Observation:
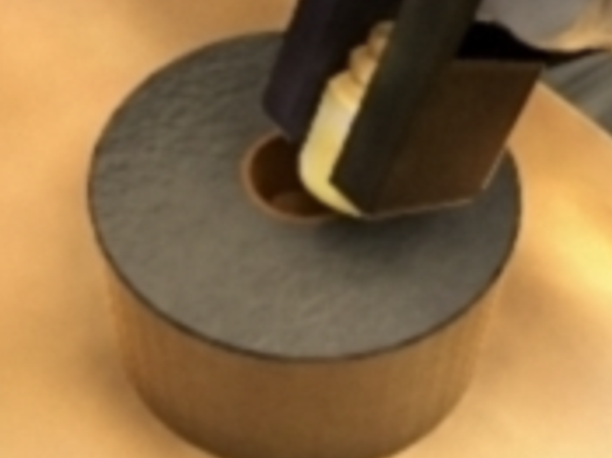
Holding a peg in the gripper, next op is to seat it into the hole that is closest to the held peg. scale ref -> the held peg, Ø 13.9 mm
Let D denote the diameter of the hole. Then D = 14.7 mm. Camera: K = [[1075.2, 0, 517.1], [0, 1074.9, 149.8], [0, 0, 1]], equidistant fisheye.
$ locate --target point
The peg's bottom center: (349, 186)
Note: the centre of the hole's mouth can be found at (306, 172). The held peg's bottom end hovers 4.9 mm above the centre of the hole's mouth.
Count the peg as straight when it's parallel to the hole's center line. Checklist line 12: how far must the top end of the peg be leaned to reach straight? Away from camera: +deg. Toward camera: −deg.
-18°
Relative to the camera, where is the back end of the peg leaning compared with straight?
Away from the camera
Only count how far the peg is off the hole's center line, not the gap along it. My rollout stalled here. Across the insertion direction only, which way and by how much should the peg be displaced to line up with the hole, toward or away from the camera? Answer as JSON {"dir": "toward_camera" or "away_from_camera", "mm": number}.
{"dir": "away_from_camera", "mm": 6.0}
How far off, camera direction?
6.0 mm too close to the camera.
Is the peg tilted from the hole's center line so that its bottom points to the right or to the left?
left
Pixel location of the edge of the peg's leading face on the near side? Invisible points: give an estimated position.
(352, 217)
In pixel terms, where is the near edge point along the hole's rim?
(301, 216)
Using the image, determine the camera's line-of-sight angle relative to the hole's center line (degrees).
42 degrees
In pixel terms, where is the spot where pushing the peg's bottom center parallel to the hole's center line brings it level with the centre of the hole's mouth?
(346, 212)
